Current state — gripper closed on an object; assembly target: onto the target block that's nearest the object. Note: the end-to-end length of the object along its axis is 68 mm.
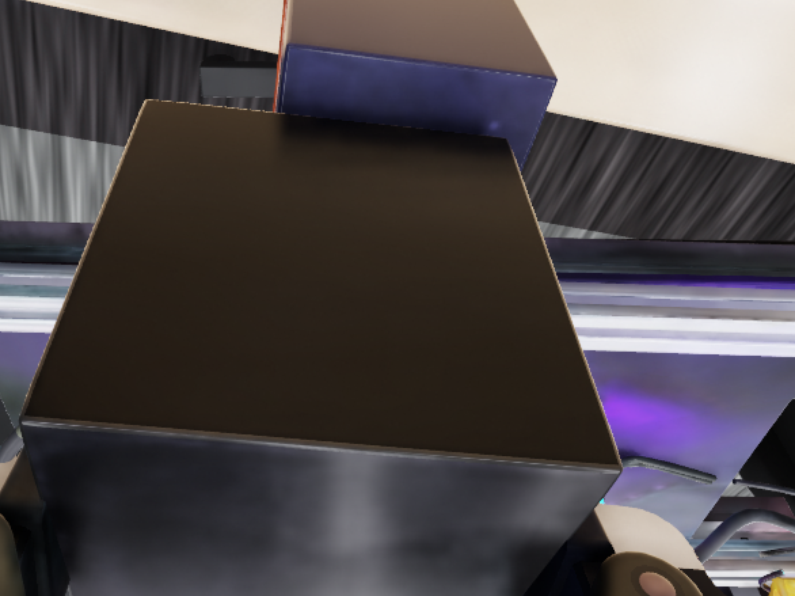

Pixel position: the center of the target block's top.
(393, 179)
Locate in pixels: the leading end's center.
(308, 254)
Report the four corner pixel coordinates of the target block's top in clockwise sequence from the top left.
(278, 47), (560, 79), (482, 280), (260, 260)
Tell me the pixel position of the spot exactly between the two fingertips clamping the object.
(302, 382)
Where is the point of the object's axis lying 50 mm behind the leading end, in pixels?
(304, 464)
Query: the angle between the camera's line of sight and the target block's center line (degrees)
34.9 degrees
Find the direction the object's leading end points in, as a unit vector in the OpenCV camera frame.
[0.02, -0.68, 0.73]
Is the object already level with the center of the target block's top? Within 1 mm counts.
no
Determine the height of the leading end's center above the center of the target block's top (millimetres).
3.9 mm
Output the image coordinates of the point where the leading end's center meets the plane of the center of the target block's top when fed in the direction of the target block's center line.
(309, 242)
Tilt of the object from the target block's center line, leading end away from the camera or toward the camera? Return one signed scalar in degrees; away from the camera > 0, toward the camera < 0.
-0.8
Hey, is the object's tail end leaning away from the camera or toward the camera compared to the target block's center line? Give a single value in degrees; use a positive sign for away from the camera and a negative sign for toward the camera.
0.8
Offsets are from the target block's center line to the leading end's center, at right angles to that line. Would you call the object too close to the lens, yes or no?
No
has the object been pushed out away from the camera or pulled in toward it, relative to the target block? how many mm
pushed out away from the camera, 15.0 mm
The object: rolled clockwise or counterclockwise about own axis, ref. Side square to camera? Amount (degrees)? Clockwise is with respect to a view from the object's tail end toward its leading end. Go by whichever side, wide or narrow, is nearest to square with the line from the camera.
clockwise, 5.6 degrees
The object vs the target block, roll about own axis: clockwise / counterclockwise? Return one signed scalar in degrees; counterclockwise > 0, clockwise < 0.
-0.1
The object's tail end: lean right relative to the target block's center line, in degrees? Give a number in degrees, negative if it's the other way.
-0.1
